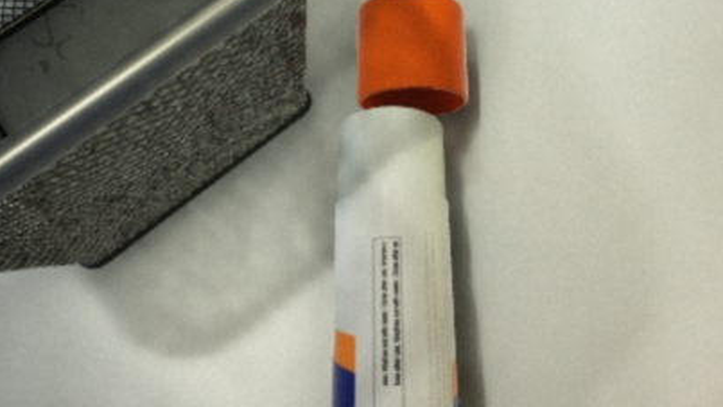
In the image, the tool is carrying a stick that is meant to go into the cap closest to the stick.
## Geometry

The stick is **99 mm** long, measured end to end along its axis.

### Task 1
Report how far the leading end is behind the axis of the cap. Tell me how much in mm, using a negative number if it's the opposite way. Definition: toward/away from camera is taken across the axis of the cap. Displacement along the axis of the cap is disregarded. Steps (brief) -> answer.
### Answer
Leading end at (390, 130), cap at (412, 103)
Gap along the axis ≈ 7.7 mm
Pushed straight in, it lands at (390, 100)
Its miss has a component of 3.5 px toward the viewer
Scale that way ≈ 1.14 px/mm
Offset = 3.5 / 1.14 = 3.1 mm
So: -3.1
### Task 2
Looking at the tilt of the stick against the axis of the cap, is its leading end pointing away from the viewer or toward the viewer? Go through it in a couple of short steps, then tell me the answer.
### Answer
If it were straight, the stick would be seen about 76° from end-on
It's seen about 64° from end-on
Its back end leans 76 - 64 = 12° toward the viewer, so its leading end points away from the viewer
So: Away
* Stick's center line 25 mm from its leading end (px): (392, 230)
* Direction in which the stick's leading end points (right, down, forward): [-0.04, -0.87, 0.49]
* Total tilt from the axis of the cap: 12 deg
